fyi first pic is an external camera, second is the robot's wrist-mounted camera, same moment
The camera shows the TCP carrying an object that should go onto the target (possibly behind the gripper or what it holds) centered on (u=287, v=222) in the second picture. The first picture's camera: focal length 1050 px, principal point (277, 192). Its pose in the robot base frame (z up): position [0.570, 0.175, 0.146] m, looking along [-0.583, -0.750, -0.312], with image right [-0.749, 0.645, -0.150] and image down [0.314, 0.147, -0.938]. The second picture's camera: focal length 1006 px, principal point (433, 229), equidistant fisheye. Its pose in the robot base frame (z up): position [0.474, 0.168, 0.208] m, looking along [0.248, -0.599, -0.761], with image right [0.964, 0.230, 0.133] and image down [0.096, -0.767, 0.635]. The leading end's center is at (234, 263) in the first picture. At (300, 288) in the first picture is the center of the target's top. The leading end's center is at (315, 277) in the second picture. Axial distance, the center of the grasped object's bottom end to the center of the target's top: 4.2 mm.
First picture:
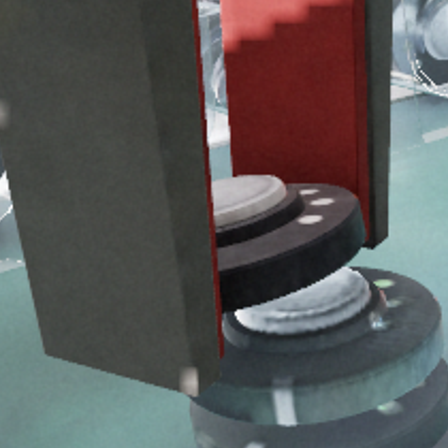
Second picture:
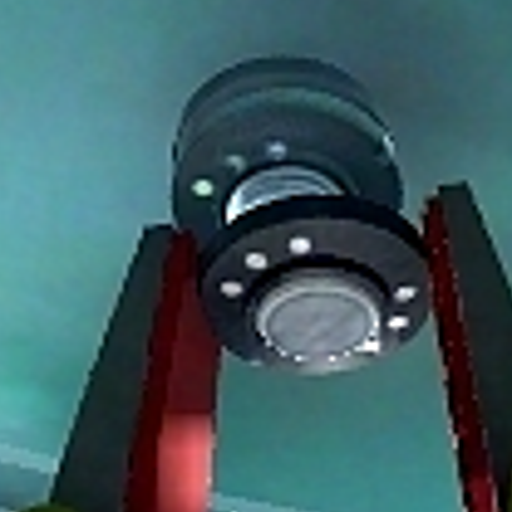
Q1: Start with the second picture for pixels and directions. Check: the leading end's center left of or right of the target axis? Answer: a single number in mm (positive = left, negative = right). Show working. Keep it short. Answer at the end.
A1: Leading end at (315, 277), target at (287, 222)
Gap along the axis ≈ 4.2 mm
Pushed straight on, it lands at (314, 259)
Its miss has a component of 24.6 px right
Scale that way ≈ 6.51 px/mm
Offset = 24.6 / 6.51 = 3.8 mm
Final answer: -3.8
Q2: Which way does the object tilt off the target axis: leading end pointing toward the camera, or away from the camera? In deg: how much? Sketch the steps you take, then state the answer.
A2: If it were straight, the object would be seen about 42° from end-on
It's seen about 48° from end-on
Its back end leans 48 - 42 = 6° away from the camera, so its leading end points toward the camera
Final answer: 6 degrees toward
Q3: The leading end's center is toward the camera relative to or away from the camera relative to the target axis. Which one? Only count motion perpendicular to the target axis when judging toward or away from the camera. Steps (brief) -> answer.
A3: The second picture: leading end at (315, 277), target at (287, 222)
The first picture: leading end at (234, 263), target at (300, 288)
Let g be the gap along the axis, d the offset away from the second picture's camera, and s the offset to the right in the second picture
s ≈ 3.8 mm
In the second picture it looks 8.5 mm out along the axis: 0.63 g + 0.78 d - 0.02 s = 8.5
In the first picture it looks 4.7 mm out along the axis: 0.92 g + 0.26 d - 0.3 s = 4.7
Solving: g = 4.2 mm, d = 7.6 mm
Final answer: Away
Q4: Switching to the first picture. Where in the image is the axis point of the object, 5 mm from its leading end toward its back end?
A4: (225, 228)
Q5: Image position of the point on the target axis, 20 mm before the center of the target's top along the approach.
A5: (278, 145)
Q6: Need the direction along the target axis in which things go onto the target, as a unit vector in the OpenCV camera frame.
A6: [0.15, 0.94, 0.31]
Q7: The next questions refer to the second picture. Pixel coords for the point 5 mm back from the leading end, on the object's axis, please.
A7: (317, 301)
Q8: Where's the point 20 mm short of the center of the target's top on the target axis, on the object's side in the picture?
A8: (291, 314)
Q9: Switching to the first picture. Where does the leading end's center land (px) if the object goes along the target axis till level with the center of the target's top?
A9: (239, 291)
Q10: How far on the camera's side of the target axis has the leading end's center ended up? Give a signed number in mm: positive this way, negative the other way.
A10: -2.4
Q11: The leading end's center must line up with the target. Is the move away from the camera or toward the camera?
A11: Toward
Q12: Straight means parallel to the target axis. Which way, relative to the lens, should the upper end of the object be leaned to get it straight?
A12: Toward the lens
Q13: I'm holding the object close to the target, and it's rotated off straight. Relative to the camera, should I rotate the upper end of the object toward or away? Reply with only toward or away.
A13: toward
